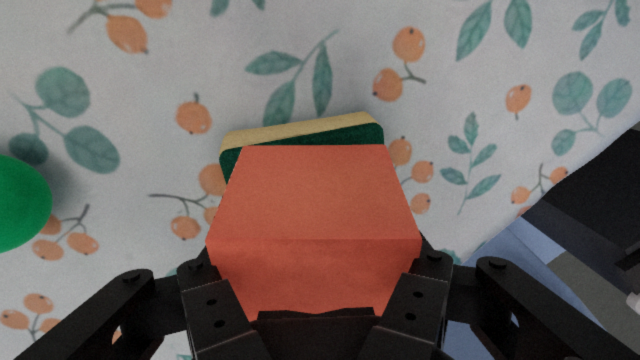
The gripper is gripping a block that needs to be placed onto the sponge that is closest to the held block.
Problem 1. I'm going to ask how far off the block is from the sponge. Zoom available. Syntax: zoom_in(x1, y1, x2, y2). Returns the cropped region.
zoom_in(140, 0, 430, 290)
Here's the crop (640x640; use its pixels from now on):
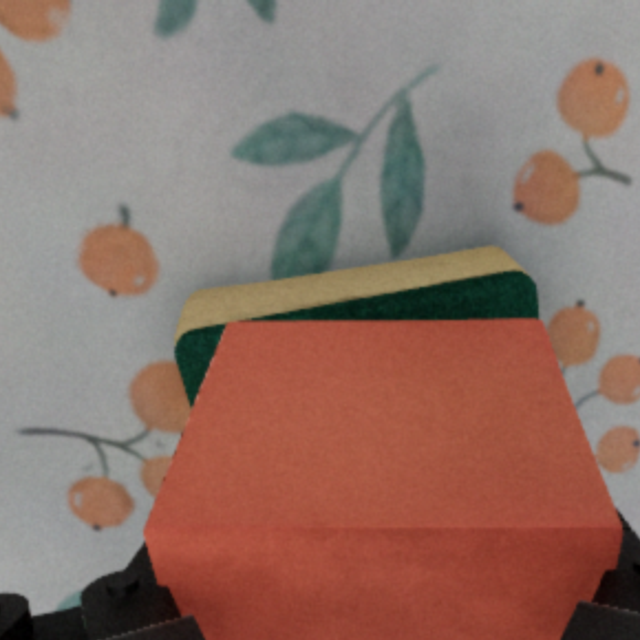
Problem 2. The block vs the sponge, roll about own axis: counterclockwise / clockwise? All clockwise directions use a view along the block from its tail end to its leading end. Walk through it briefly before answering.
Across its leading end, its midline runs from [244, 443] to [530, 438]
Matched to the sponge, that would run from [247, 459] to [531, 422]
So it's rolled about 8° clockwise
Final answer: Clockwise
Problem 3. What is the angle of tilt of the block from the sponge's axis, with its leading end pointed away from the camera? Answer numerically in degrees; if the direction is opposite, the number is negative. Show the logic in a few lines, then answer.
If it were straight, the block would be seen about 29° from end-on
It's seen about 36° from end-on
Its tail end leans 36 - 29 = 7° away from the camera, so its leading end points towards the camera
Final answer: -7
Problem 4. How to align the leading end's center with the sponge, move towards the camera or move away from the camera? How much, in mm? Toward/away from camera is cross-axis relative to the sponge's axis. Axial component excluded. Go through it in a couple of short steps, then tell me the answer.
Leading end at [387, 441], sponge at [375, 409]
Gap along the axis ≈ 36.1 mm
Pushed straight on, it lands at [373, 384]
Its miss has a component of 25.1 px towards the camera
Scale that way ≈ 3.04 px/mm
Offset = 25.1 / 3.04 = 8.3 mm
Final answer: Away, 8.3 mm
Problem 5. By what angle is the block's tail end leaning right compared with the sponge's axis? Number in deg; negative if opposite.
-7
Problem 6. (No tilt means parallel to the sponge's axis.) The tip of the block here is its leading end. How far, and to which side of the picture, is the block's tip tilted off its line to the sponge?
7° to the right
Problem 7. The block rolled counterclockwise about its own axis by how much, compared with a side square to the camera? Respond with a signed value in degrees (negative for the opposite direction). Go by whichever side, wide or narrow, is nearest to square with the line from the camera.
-1
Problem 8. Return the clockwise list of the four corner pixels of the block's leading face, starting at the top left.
[225, 319], [545, 315], [518, 539], [259, 544]
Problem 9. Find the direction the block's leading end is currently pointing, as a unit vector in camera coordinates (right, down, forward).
[-0.03, -0.54, 0.84]
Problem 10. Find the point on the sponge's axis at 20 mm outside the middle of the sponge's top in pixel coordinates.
[382, 440]
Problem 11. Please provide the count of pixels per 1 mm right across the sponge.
3.3
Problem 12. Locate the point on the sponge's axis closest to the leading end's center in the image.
[388, 470]
